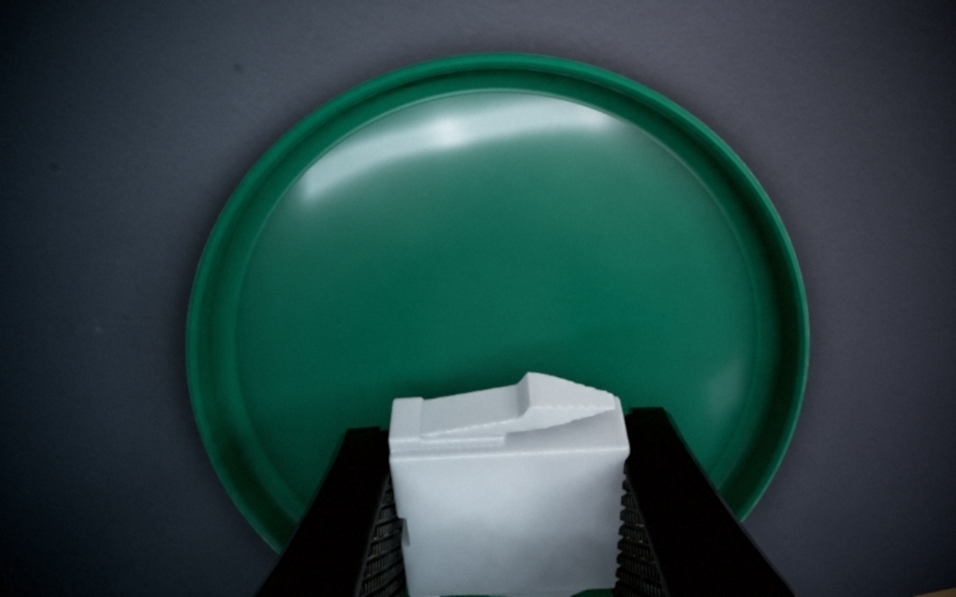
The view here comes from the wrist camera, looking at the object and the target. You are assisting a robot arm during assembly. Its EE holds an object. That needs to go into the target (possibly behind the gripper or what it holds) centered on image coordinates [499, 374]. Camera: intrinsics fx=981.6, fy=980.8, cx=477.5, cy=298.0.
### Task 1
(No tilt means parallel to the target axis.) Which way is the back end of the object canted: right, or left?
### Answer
It's canted left.

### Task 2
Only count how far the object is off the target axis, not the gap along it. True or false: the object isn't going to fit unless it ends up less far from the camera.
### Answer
True

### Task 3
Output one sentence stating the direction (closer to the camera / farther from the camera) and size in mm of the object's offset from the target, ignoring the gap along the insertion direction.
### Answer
The object is 4 mm farther from the camera.

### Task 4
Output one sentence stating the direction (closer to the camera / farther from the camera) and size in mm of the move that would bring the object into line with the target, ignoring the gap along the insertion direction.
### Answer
Move it 4 mm closer to the camera.

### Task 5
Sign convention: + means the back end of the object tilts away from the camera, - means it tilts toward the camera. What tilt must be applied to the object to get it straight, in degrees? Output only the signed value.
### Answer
-14

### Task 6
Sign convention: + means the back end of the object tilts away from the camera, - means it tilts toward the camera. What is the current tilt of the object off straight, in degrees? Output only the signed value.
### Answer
+14

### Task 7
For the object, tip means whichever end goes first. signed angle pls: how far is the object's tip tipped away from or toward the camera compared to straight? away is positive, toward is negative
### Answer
-14°
